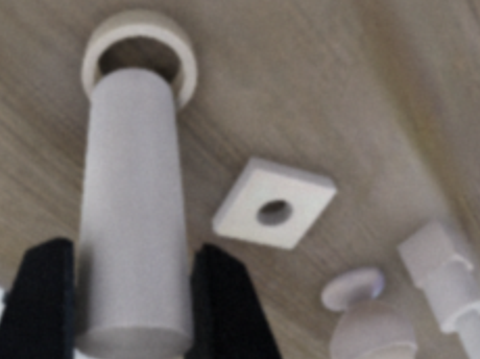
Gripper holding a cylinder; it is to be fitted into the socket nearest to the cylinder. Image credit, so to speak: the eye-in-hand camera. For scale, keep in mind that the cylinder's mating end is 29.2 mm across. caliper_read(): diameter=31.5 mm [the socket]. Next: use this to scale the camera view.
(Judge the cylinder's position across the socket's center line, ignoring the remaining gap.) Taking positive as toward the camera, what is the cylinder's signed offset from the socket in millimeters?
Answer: -7.7 mm
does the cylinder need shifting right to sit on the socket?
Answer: yes
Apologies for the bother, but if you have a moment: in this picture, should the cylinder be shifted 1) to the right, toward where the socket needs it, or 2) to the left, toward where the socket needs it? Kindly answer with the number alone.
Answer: 1
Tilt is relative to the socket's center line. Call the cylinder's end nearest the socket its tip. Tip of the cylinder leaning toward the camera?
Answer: Yes
